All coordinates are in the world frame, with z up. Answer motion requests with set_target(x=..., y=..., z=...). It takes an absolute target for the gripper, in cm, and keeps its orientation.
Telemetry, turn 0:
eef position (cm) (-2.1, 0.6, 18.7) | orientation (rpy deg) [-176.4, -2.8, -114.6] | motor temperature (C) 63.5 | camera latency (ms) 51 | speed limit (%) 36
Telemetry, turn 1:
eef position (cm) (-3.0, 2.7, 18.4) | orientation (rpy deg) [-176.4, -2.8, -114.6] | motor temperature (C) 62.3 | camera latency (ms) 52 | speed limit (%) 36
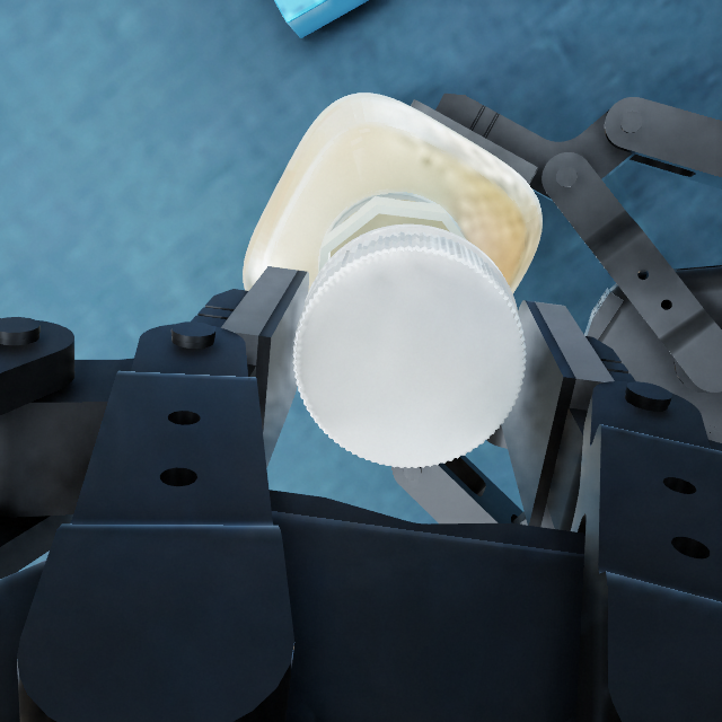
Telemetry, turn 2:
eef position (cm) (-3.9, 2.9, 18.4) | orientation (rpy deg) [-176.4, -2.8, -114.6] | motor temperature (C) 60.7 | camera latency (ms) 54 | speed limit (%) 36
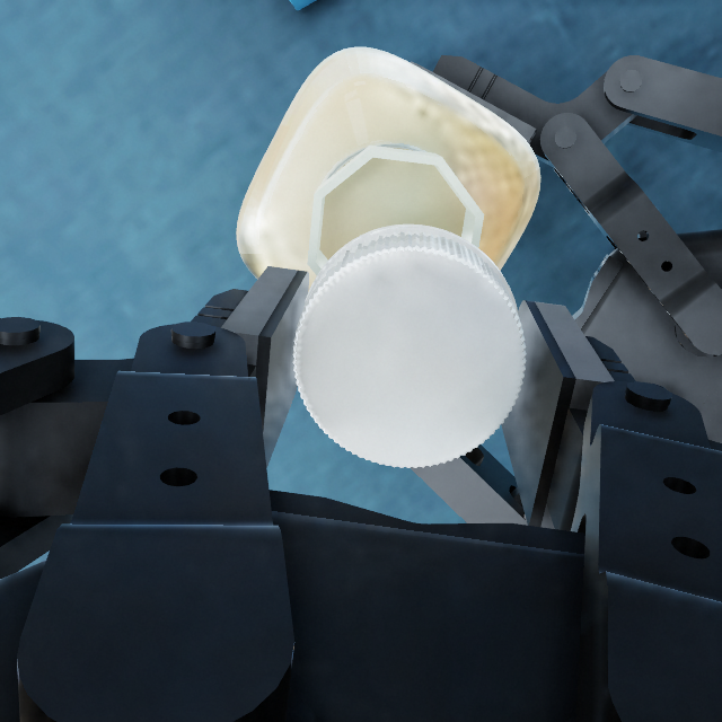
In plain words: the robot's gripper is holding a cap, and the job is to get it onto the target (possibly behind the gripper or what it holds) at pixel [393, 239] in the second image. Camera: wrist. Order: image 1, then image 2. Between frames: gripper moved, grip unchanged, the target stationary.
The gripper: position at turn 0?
(-2.1, 0.6, 18.7)
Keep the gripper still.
set_target(x=-3.9, y=2.9, z=18.4)
